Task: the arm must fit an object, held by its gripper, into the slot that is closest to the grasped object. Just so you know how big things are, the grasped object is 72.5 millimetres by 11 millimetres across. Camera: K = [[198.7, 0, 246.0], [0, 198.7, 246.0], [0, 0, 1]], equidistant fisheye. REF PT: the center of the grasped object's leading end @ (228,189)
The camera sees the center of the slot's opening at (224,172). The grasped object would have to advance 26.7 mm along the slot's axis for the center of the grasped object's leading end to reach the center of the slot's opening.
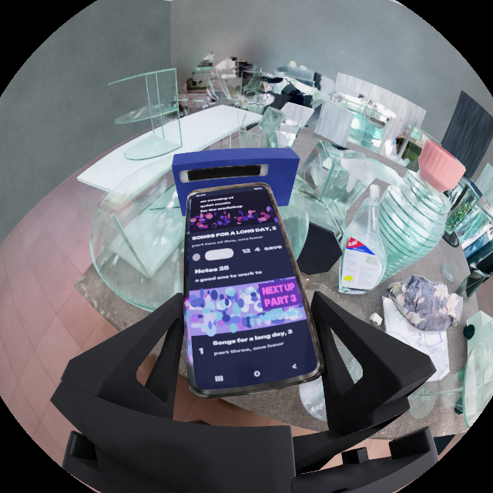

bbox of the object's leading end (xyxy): [192, 181, 264, 198]
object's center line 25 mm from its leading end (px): (231,208)
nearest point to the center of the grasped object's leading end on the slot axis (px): (228,187)
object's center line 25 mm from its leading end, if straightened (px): (232,207)
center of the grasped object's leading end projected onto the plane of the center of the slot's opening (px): (224,174)
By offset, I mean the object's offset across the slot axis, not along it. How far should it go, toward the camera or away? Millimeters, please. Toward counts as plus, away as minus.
+2.5 mm
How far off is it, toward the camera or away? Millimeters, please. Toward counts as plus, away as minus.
-2.5 mm
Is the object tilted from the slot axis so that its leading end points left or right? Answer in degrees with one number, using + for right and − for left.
4
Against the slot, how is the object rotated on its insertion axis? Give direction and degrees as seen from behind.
Anticlockwise 4°
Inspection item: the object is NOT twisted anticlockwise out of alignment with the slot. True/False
False
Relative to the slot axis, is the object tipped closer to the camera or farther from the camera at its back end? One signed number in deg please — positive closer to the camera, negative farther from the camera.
-2
